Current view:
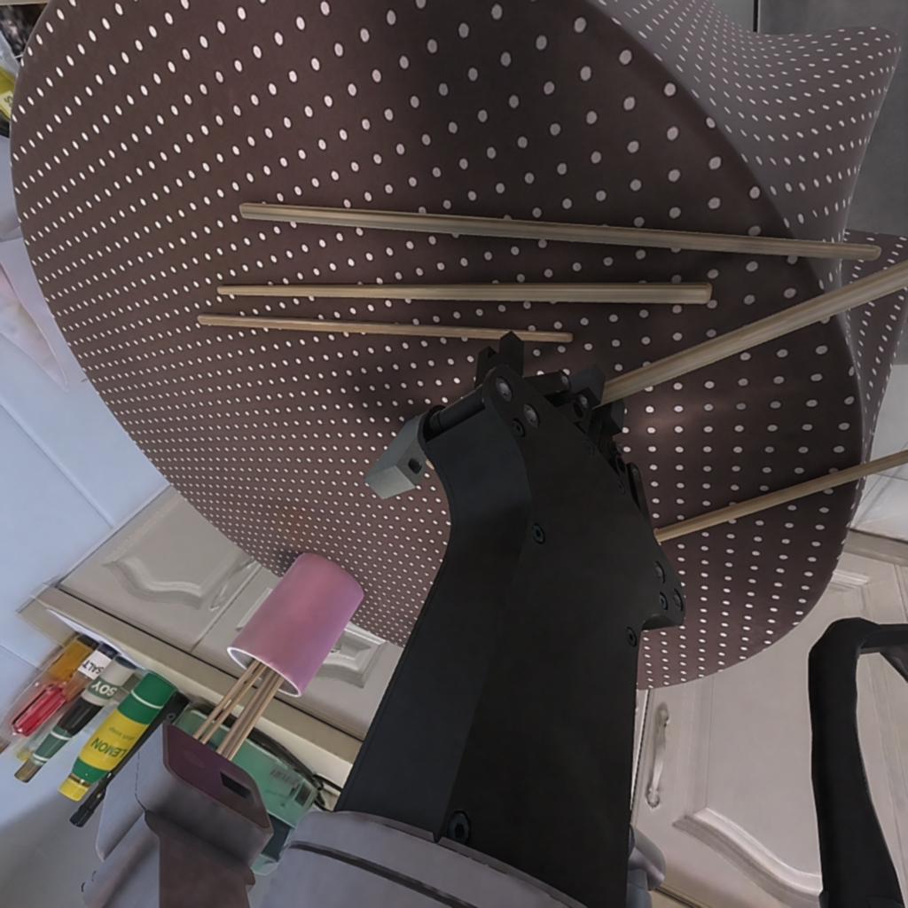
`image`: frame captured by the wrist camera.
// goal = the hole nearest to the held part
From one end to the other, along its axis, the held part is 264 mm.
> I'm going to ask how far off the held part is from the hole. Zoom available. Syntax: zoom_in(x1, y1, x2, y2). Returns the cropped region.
zoom_in(380, 410, 480, 510)
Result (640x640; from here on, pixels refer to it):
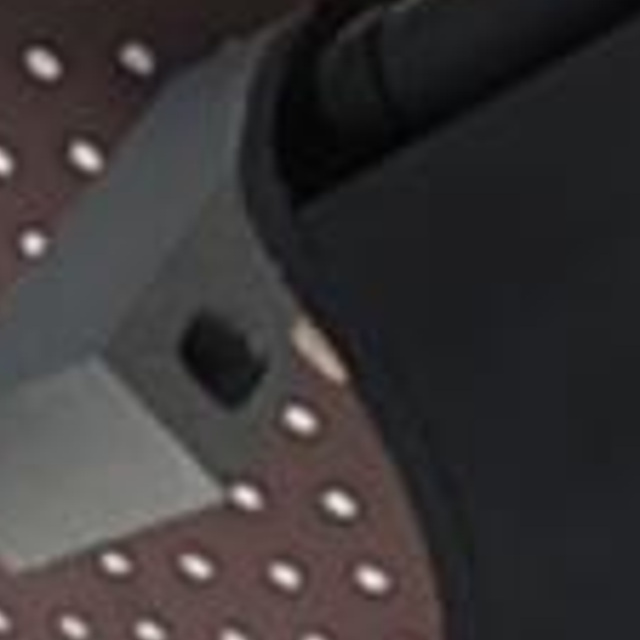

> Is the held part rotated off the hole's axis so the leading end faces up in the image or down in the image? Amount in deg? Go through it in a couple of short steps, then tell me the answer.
Leading end at (322, 337)
10 mm back along its center line: (400, 307)
If it were straight, that would be at (405, 305)
The difference has a component of 0.0 px down in the image
At about 12.86 px/mm, that's 0.0 / 12.86 = 0.0 mm
Its back end leans asin(0.0 / 10) = 0° that way
So: 0 degrees

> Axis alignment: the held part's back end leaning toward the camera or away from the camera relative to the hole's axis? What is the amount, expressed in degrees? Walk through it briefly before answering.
Leading end at (322, 337)
10 mm back along its center line: (400, 307)
If it were straight, that would be at (405, 305)
The difference has a component of 5.6 px toward the camera
At about 9.14 px/mm, that's 5.6 / 9.14 = 0.6 mm
Its back end leans asin(0.6 / 10) = 3° that way, so its leading end points away from the camera
So: Toward, 3 degrees

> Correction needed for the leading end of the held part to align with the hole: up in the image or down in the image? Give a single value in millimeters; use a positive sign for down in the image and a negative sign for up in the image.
-1.7

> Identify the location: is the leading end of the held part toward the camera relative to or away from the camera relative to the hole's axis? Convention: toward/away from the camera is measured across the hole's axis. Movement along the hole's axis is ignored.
Toward

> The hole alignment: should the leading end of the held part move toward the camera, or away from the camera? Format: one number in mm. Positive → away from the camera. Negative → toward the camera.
2.0

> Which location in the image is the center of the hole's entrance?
(224, 354)

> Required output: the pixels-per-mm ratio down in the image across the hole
12.0

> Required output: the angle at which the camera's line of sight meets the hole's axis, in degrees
42 degrees

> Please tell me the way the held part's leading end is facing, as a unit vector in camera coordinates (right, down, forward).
[-0.63, 0.25, 0.73]

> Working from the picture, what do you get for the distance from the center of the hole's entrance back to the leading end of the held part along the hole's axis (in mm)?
13.9 mm

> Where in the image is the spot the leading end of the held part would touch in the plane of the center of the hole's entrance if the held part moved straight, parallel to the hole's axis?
(215, 380)
